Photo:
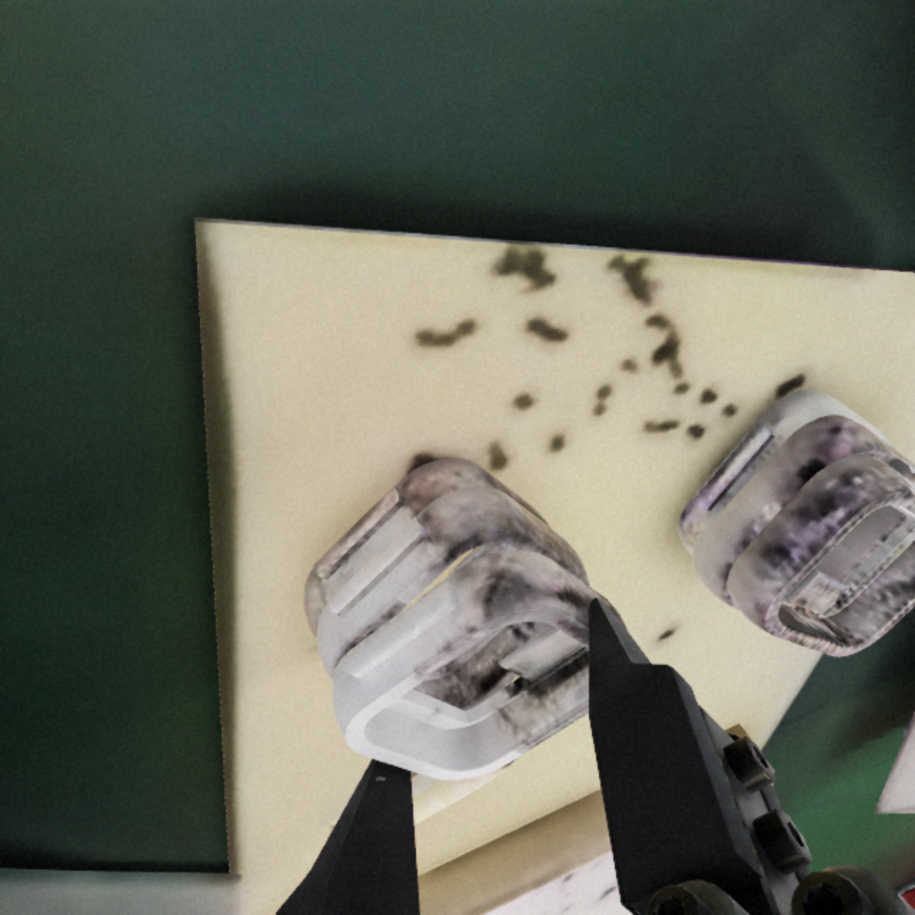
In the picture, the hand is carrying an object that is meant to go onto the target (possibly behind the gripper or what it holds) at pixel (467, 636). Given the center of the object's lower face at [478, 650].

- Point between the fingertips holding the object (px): [496, 676]
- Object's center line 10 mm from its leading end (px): [491, 696]
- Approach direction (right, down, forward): [-0.32, -0.55, 0.77]
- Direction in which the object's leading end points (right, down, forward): [-0.22, -0.63, 0.74]
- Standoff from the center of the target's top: 4 mm
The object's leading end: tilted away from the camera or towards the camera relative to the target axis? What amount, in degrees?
3° towards
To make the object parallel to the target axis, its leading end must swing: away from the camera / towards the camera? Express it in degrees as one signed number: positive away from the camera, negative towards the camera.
3
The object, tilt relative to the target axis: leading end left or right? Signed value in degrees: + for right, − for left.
7
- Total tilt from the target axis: 8°
